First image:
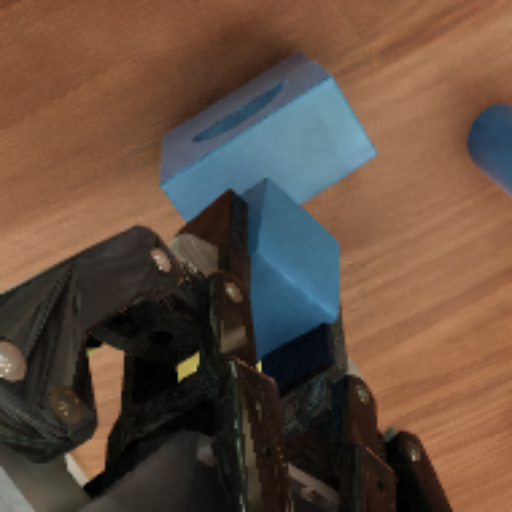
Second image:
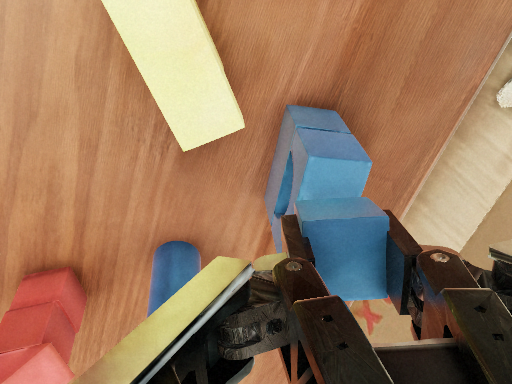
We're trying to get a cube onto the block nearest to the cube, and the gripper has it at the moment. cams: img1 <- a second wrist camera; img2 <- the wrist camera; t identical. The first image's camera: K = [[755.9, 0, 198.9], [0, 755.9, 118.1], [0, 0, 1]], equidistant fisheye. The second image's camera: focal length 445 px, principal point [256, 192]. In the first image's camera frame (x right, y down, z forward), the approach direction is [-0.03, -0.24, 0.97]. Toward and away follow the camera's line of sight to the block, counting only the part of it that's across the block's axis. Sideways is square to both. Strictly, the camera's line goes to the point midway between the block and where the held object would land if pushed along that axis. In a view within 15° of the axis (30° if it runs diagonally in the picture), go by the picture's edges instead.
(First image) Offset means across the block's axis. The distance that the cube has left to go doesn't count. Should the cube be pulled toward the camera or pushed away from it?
pulled

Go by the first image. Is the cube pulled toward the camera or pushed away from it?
pushed

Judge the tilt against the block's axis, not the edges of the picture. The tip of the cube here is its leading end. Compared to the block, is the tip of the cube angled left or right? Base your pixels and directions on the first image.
Right.

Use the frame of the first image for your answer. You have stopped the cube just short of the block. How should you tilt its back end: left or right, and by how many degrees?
Right, 16°

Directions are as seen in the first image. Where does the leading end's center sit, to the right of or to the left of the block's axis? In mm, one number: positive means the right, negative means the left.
-7.5

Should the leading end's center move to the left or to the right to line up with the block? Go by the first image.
Right

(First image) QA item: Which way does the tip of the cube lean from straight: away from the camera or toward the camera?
The tip leans 14° toward the camera.

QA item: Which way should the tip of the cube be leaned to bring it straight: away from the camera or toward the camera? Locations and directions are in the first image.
The tip should be leaned 14° away from the camera.

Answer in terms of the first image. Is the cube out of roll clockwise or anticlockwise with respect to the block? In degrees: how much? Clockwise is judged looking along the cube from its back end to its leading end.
Anticlockwise, 12 degrees

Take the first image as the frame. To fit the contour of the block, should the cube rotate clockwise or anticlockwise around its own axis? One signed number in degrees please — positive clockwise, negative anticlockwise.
12

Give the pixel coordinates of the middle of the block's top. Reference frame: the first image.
[270, 170]

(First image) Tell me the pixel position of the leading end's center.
[264, 236]

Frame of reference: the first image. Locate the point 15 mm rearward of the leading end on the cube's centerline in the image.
[258, 275]

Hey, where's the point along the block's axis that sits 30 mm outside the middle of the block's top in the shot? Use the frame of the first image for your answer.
[284, 206]

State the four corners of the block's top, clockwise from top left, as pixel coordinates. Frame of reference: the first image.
[157, 185], [332, 74], [380, 155], [211, 260]

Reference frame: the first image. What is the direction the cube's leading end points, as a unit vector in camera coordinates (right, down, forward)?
[0.16, -0.52, 0.84]

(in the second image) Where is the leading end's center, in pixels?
[330, 234]

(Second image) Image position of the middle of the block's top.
[323, 217]

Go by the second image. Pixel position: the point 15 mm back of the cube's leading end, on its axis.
[338, 247]

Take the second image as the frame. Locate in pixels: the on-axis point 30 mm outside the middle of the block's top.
[342, 260]

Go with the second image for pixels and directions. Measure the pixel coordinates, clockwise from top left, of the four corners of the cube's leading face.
[293, 200], [367, 196], [367, 267], [295, 271]

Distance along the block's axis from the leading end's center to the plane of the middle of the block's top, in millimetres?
25.7 mm

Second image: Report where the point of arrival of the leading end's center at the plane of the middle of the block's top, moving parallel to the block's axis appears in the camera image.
[315, 198]

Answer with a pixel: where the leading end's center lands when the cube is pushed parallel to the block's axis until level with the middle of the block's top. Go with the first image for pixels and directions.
[254, 203]
